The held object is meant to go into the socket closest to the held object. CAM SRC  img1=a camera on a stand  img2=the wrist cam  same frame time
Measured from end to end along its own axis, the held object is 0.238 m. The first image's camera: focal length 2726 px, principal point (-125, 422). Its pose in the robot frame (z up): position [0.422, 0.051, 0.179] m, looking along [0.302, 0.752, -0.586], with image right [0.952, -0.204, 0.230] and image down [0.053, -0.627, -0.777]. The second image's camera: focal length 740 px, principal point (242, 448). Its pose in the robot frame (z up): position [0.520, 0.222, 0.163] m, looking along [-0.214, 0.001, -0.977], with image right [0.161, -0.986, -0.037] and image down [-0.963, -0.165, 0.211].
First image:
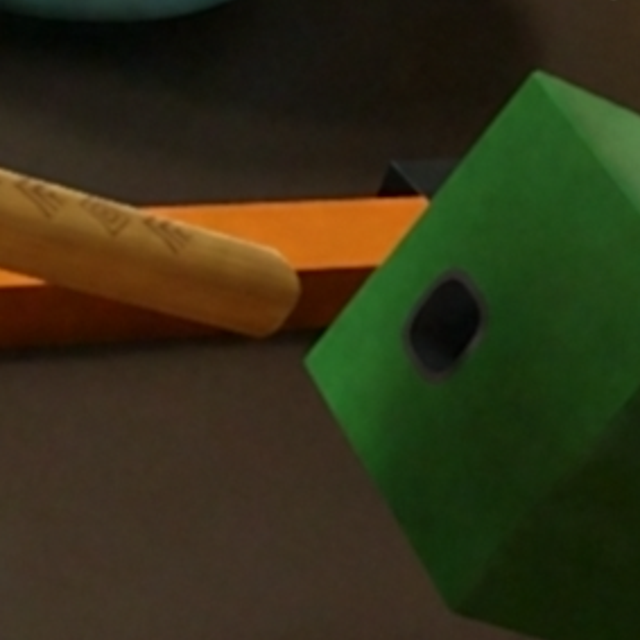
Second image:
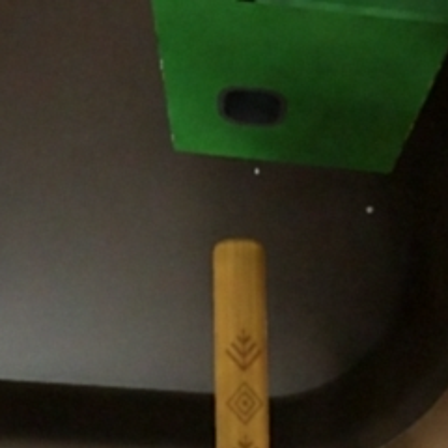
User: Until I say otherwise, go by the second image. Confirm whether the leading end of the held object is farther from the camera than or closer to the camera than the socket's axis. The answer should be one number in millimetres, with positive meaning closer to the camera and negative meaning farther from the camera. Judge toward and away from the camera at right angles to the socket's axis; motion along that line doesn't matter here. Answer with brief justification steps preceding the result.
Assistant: The second image: leading end at (238, 245), socket at (252, 107)
The first image: leading end at (273, 295), socket at (444, 325)
Let g be the gap along the axis, d the offset away from the second image's camera, and s the offset to the right in the second image
s ≈ 0.2 mm
In the second image it looks 17.2 mm out along the axis: 0.87 g + 0.5 d = 17.2
In the first image it looks 2.6 mm across the axis (down is positive): 0.89 d + 0.46 s = 2.6
Solving: g = 18.2 mm, d = 2.8 mm
Answer: -2.8

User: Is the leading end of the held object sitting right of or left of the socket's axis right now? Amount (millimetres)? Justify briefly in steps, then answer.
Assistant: Leading end at (238, 245), socket at (252, 107)
Gap along the axis ≈ 18.2 mm
Pushed straight in, it lands at (252, 119)
Its miss has a component of 1.5 px right
Scale that way ≈ 7.3 px/mm
Offset = 1.5 / 7.3 = 0.2 mm
Answer: right, 0.2 mm

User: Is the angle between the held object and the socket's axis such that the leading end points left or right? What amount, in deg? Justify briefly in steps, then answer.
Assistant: Leading end at (238, 245)
10 mm back along its center line: (240, 317)
If it were straight, that would be at (231, 316)
The difference has a component of 8.9 px right
At about 7.38 px/mm, that's 8.9 / 7.38 = 1.2 mm
Its rear end leans asin(1.2 / 10) = 7° that way, so its leading end points left
Answer: left, 7°
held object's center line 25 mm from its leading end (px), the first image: (55, 235)
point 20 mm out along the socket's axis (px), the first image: (276, 263)
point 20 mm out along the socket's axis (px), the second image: (236, 250)
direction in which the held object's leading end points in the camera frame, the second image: [-0.02, -1.00, 0.09]
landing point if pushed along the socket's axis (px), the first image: (425, 350)
